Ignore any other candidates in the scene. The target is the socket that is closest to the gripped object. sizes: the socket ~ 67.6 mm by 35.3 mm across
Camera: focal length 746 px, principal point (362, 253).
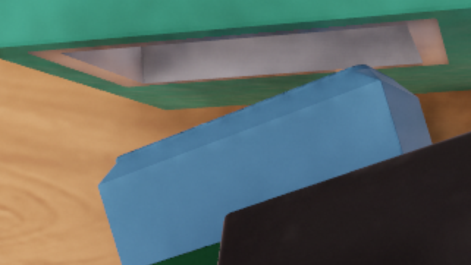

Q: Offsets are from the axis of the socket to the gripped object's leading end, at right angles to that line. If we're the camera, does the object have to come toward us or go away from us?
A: toward us
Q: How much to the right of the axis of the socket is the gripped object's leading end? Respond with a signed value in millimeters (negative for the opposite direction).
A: 0
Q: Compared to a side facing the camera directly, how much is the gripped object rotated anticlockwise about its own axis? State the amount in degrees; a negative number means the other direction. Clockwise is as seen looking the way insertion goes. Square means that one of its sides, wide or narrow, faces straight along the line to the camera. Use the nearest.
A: 22
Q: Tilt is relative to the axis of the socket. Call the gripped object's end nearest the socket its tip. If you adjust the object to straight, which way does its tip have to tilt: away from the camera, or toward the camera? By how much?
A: Toward the camera, 4 degrees
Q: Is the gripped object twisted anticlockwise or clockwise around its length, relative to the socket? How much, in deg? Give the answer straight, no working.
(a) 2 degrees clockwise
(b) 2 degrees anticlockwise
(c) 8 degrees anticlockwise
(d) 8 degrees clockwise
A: c
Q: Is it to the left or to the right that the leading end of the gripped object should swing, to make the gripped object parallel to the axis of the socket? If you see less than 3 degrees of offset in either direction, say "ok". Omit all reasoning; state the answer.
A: Right
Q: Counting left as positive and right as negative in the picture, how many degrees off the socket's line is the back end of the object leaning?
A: -14°
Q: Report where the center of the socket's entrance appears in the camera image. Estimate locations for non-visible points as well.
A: (255, 58)
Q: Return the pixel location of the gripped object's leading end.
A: (256, 118)
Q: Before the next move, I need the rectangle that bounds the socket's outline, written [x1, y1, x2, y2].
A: [59, 24, 423, 83]
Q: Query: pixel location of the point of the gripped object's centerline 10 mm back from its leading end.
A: (269, 162)
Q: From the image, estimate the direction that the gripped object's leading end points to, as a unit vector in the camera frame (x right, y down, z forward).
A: [-0.29, -0.96, -0.01]
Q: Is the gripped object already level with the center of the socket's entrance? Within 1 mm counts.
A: No
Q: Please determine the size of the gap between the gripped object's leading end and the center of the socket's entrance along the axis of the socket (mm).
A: 12 mm
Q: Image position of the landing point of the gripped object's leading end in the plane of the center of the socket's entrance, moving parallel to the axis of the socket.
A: (253, 62)
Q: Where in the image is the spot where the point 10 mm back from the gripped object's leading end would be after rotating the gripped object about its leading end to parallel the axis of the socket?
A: (258, 165)
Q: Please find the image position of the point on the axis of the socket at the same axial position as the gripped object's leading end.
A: (257, 116)
